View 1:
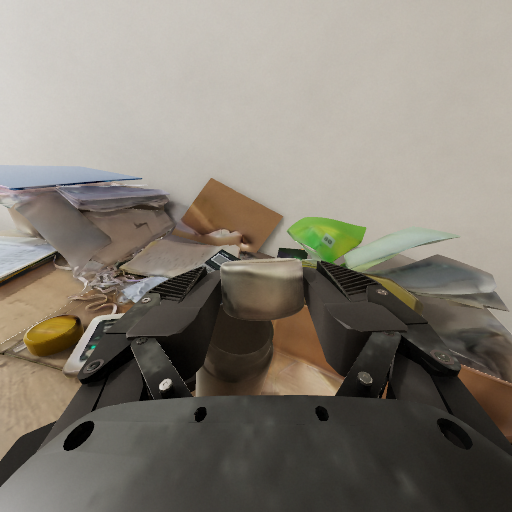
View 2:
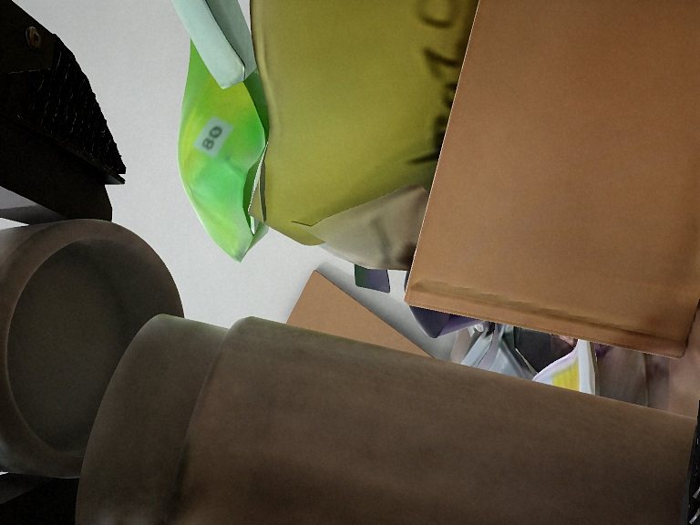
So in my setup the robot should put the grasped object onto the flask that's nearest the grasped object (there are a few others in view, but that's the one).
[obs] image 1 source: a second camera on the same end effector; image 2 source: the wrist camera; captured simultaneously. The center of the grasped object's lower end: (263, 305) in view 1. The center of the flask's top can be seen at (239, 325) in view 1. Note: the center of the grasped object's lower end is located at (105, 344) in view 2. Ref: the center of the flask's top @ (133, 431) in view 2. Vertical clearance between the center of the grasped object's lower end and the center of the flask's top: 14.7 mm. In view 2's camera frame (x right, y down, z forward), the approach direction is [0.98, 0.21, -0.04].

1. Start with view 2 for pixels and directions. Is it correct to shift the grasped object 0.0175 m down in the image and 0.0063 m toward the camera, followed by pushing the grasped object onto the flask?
Not yet. Tilt the grasped object's tail end 8° up in the image and 27° toward the camera, pivoting on its leading end. Then make that move, and slide it straight on.
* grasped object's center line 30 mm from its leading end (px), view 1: (261, 267)
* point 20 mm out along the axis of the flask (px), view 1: (242, 305)
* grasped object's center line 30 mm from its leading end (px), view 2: (21, 345)
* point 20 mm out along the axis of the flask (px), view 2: (48, 411)
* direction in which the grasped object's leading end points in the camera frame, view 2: [0.90, -0.06, -0.43]
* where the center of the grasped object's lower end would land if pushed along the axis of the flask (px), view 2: (163, 358)
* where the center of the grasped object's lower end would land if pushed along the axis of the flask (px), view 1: (260, 319)
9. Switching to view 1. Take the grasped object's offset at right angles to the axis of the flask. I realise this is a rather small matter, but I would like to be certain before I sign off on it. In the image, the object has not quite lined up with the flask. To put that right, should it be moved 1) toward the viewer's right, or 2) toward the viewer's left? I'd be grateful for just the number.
2
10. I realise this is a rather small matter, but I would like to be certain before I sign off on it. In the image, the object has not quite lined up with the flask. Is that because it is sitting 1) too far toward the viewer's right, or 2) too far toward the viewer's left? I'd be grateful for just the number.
1
